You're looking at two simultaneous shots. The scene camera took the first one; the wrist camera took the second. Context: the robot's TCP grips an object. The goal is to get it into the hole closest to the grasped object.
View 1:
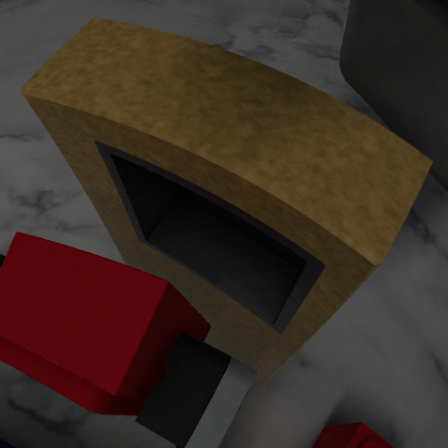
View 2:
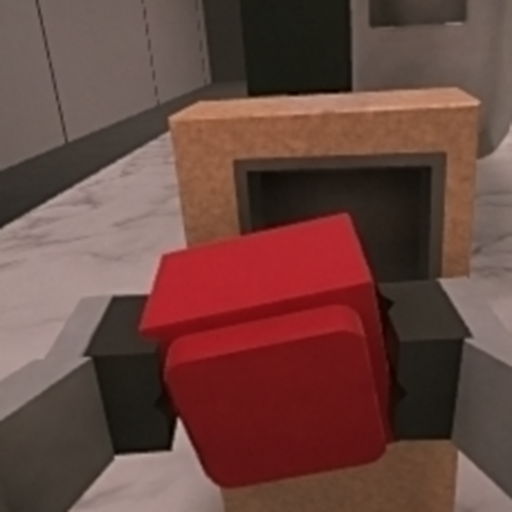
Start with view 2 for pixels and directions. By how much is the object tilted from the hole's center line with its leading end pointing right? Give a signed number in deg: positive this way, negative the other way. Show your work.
Leading end at (274, 307)
20 mm back along its center line: (280, 395)
If it were straight, that would be at (255, 381)
The difference has a component of 26.4 px right
At about 7.03 px/mm, that's 26.4 / 7.03 = 3.8 mm
Its back end leans asin(3.8 / 20) = 11° that way, so its leading end points left
=> -11
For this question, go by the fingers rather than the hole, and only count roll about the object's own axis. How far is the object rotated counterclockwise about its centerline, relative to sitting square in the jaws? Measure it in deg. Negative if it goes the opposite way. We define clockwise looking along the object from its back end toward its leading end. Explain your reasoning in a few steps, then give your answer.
Across its leading end, its midline runs from (189, 325) to (362, 289)
Square in the fingers, that would run from (186, 312) to (363, 302)
So it's rolled about 11° counterclockwise
=> +11
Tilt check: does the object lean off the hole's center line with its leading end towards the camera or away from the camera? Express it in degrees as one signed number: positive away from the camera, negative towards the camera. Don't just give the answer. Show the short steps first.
Leading end at (274, 307)
20 mm back along its center line: (280, 395)
If it were straight, that would be at (255, 381)
The difference has a component of 10.9 px away from the camera
At about 5.68 px/mm, that's 10.9 / 5.68 = 1.9 mm
Its back end leans asin(1.9 / 20) = 5° that way, so its leading end points towards the camera
=> -5
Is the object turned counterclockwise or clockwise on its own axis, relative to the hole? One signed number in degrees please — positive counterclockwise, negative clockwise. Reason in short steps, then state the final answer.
Across its leading end, its midline runs from (189, 325) to (362, 289)
Matched to the hole, that would run from (186, 315) to (363, 300)
So it's rolled about 9° counterclockwise
=> +9
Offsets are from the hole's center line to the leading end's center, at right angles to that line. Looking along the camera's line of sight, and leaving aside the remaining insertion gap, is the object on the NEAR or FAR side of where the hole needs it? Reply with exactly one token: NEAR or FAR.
FAR
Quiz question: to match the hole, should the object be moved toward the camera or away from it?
Toward it
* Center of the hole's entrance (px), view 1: (207, 246)
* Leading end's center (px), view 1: (122, 277)
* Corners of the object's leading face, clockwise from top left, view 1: (15, 230), (169, 280), (212, 325), (94, 276)
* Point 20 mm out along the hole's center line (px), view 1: (145, 330)
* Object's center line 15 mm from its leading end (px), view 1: (91, 346)
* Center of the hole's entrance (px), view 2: (338, 252)
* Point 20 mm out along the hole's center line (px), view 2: (336, 305)
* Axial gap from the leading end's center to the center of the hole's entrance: 13.1 mm
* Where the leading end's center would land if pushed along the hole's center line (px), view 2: (283, 273)
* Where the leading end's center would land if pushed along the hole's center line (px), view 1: (159, 228)
